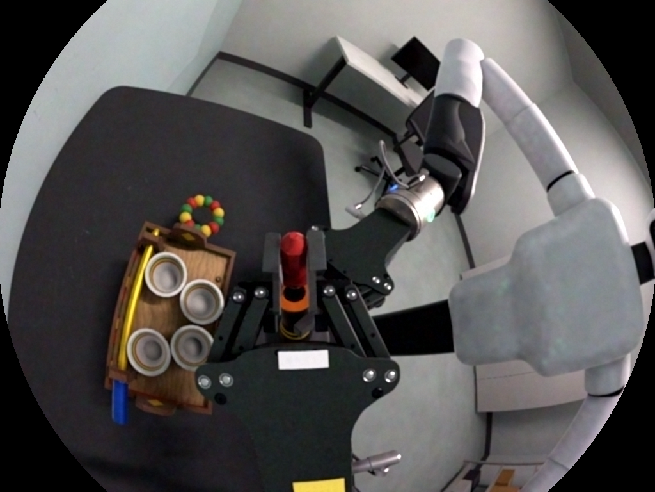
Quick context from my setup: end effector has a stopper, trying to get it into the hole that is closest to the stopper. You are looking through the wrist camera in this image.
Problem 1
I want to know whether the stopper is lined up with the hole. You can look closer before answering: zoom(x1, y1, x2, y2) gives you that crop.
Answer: zoom(240, 200, 360, 320)
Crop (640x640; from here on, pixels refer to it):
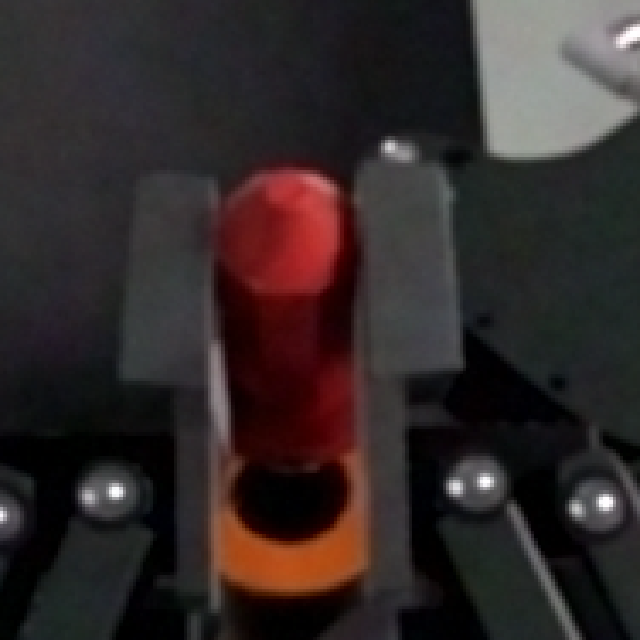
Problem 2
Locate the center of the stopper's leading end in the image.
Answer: (291, 426)
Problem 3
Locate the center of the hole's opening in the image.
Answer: (286, 488)
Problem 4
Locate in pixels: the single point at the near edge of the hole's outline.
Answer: (288, 543)
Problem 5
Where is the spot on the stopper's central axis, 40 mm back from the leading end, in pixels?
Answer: (287, 226)
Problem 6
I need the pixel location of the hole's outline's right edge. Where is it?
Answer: (347, 486)
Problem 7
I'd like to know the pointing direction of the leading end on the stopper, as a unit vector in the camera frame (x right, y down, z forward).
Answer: [-0.11, 0.57, 0.81]
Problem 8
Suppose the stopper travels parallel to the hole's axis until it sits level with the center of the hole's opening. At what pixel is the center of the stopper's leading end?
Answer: (292, 463)
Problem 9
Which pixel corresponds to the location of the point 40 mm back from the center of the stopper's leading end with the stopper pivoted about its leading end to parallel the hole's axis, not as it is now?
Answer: (285, 187)
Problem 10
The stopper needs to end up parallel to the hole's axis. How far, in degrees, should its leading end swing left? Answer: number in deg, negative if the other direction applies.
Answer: 0
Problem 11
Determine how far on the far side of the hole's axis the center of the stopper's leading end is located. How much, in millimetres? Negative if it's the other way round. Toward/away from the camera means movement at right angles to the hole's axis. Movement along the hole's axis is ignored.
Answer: 3.7
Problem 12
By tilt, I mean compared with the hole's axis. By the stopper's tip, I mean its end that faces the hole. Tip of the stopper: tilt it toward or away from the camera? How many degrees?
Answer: Toward, 7°
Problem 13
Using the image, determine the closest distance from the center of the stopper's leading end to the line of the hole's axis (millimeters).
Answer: 3.8 mm
